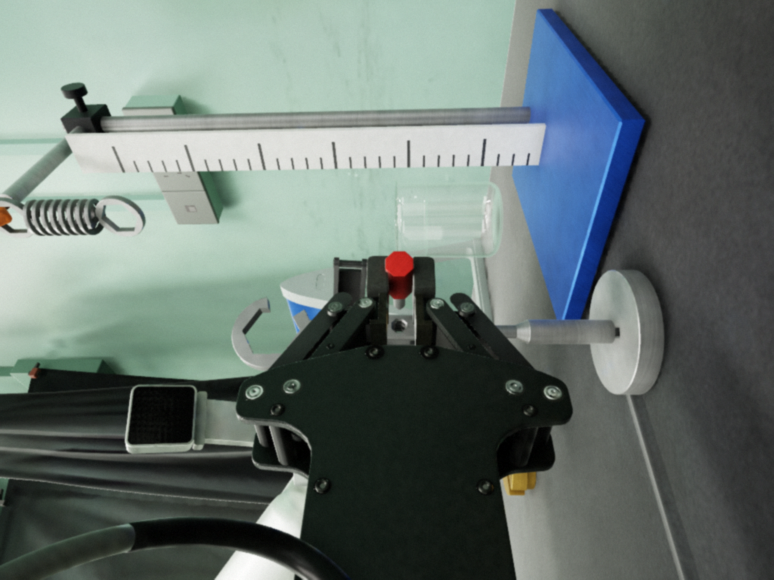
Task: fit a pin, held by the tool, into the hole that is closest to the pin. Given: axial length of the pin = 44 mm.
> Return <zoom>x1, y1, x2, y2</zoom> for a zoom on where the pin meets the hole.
<zoom>320, 250, 420, 350</zoom>
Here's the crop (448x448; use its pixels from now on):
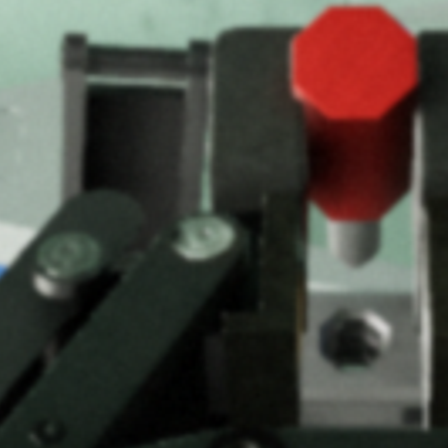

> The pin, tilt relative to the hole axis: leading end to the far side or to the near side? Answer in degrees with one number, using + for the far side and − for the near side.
6

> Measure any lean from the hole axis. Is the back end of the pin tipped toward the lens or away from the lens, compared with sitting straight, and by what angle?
Toward the lens, 6°

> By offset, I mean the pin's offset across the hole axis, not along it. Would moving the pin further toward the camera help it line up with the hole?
Yes

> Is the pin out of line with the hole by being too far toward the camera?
No
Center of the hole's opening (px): x=353, y=340
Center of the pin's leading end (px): x=354, y=257
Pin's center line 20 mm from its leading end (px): x=355, y=176
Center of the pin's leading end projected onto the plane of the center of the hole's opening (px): x=354, y=295
